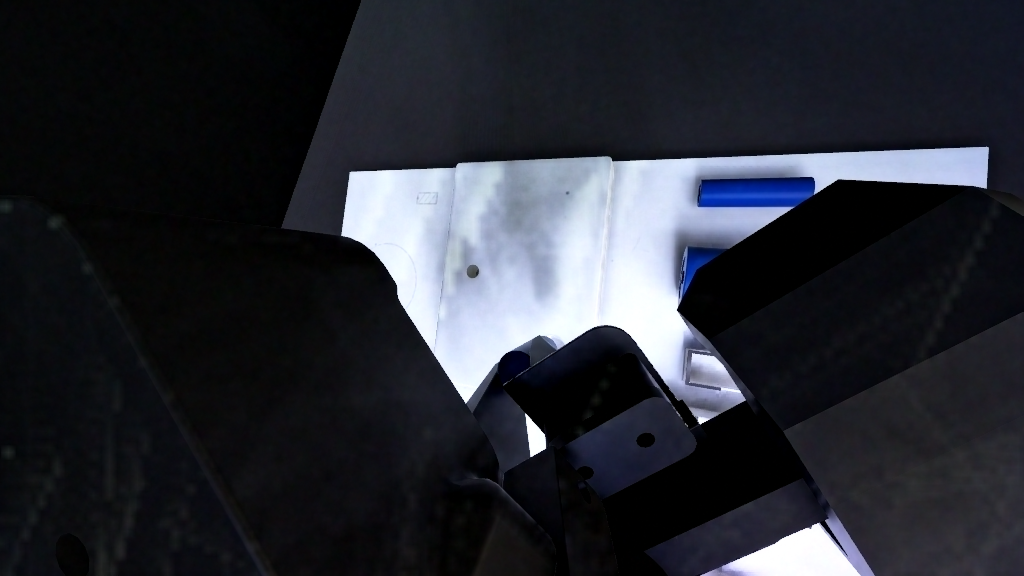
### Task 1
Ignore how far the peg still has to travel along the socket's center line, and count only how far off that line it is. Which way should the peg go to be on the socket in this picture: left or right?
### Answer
left
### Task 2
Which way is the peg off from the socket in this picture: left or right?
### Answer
right
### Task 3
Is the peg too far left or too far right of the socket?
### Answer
right
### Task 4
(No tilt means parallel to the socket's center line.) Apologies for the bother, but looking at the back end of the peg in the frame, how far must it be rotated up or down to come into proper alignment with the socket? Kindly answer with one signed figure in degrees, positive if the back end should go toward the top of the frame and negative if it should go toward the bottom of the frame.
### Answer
+4°
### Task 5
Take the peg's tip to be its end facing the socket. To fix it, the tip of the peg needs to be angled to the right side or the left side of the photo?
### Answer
It needs to be angled to the right side.
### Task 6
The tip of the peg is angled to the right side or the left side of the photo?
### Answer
It is angled to the left side.
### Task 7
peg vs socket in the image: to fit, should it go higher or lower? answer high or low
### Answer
low
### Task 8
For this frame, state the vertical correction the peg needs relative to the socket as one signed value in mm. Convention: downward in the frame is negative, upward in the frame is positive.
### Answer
-2.1 mm
